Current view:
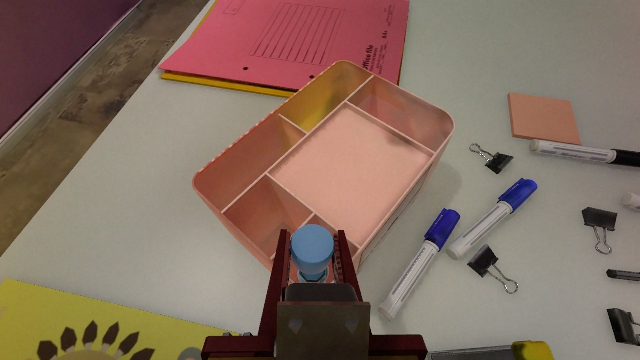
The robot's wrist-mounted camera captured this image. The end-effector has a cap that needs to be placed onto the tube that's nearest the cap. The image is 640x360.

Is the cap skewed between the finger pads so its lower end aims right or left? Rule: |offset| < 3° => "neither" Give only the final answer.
neither

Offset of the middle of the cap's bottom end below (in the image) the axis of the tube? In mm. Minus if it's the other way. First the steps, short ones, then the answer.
Lower end at [311, 256], tube at [312, 268]
Gap along the axis ≈ 22.9 mm
Pushed straight on, it lands at [312, 265]
Its miss has a component of 3.3 px up in the image
Scale that way ≈ 1.37 px/mm
Offset = 3.3 / 1.37 = 2.4 mm
Answer: -2.4

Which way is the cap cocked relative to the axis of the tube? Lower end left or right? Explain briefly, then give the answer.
Lower end at [311, 256]
20 mm back along its center line: [312, 243]
If it were straight, that would be at [309, 247]
The difference has a component of 3.0 px right
At about 1.62 px/mm, that's 3.0 / 1.62 = 1.9 mm
Its upper end leans asin(1.9 / 20) = 5° that way, so its lower end points left
Answer: Left

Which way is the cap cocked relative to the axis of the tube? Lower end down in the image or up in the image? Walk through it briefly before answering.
Lower end at [311, 256]
20 mm back along its center line: [312, 243]
If it were straight, that would be at [309, 247]
The difference has a component of 4.8 px up in the image
At about 1.59 px/mm, that's 4.8 / 1.59 = 3.0 mm
Its upper end leans asin(3.0 / 20) = 9° that way, so its lower end points down in the image
Answer: Down

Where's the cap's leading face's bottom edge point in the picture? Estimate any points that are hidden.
[311, 275]

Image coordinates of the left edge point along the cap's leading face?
[292, 256]

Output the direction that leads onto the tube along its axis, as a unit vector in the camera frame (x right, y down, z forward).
[0.03, 0.51, 0.86]

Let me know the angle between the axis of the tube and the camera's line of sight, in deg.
13°

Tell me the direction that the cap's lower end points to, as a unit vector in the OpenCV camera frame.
[-0.07, 0.63, 0.77]

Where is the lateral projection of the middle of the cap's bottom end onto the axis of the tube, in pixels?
[310, 260]
